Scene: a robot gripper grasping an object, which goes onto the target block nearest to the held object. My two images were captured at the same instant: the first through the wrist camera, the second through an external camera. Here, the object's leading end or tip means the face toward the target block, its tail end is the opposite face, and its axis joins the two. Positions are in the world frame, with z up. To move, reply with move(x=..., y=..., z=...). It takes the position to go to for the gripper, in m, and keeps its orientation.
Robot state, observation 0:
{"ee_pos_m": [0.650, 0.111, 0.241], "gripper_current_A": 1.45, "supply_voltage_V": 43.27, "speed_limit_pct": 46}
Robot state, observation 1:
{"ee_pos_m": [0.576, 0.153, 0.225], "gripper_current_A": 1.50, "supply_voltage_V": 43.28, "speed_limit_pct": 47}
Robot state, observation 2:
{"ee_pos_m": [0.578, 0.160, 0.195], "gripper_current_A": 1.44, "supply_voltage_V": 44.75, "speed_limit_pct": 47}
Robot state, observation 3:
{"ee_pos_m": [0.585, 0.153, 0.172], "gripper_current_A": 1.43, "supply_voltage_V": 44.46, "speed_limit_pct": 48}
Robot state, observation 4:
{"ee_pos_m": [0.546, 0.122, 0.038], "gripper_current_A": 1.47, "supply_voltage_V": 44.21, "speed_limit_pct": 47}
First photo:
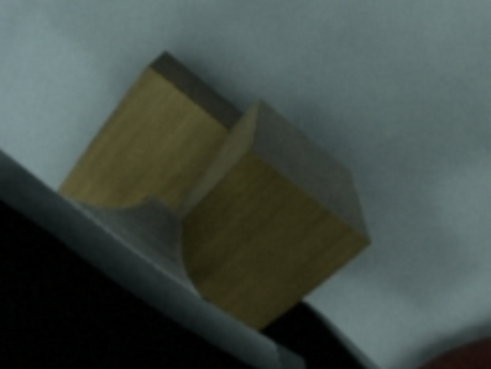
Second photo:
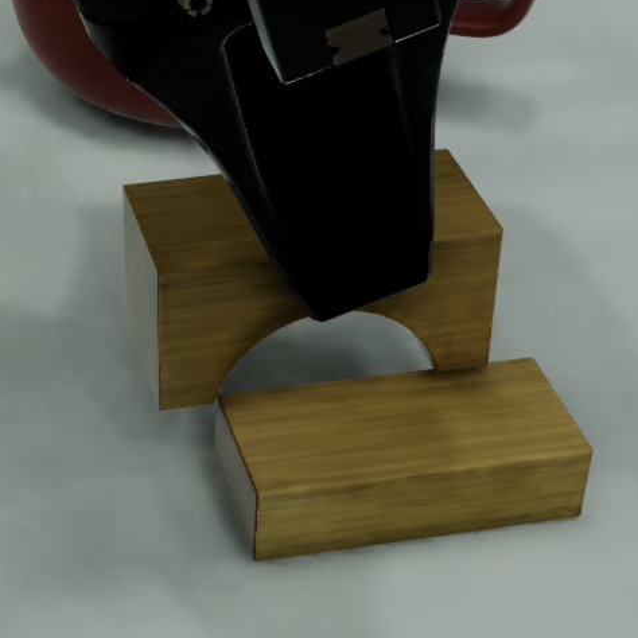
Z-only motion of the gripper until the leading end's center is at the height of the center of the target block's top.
move(x=0.546, y=0.122, z=0.037)
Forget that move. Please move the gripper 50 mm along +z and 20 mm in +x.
move(x=0.566, y=0.122, z=0.088)
